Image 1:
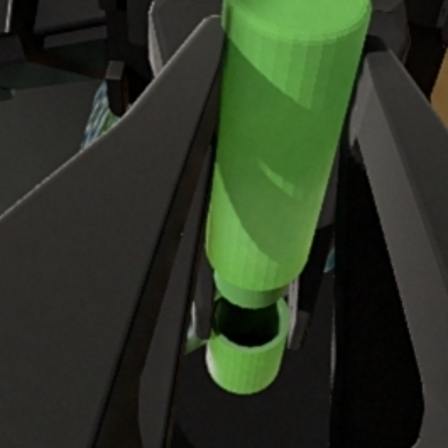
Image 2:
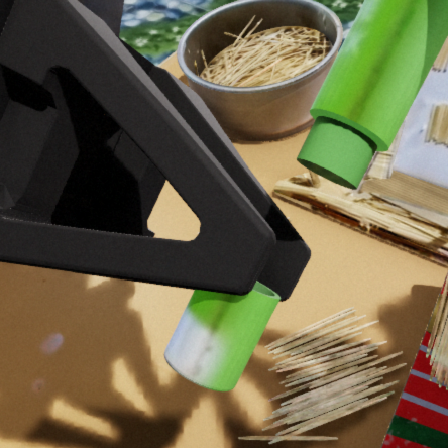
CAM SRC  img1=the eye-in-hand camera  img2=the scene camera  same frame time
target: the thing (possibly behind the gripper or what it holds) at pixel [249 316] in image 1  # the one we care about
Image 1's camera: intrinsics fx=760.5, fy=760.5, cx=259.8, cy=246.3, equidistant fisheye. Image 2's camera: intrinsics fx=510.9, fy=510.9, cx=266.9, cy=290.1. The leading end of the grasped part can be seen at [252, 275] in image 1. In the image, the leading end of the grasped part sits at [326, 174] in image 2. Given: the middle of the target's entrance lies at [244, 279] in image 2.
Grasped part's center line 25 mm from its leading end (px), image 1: [264, 197]
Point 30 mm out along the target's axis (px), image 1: [260, 244]
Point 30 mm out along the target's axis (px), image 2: [303, 161]
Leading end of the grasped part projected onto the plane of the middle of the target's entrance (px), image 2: [266, 293]
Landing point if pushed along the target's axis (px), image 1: [242, 343]

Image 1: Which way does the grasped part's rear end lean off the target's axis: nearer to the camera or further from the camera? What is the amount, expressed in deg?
0 degrees

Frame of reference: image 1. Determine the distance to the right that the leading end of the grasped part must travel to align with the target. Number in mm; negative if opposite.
0.8

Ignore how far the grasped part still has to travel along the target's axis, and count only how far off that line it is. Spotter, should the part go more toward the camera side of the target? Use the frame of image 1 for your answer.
No

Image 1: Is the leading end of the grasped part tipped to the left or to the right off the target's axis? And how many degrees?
1 degree left
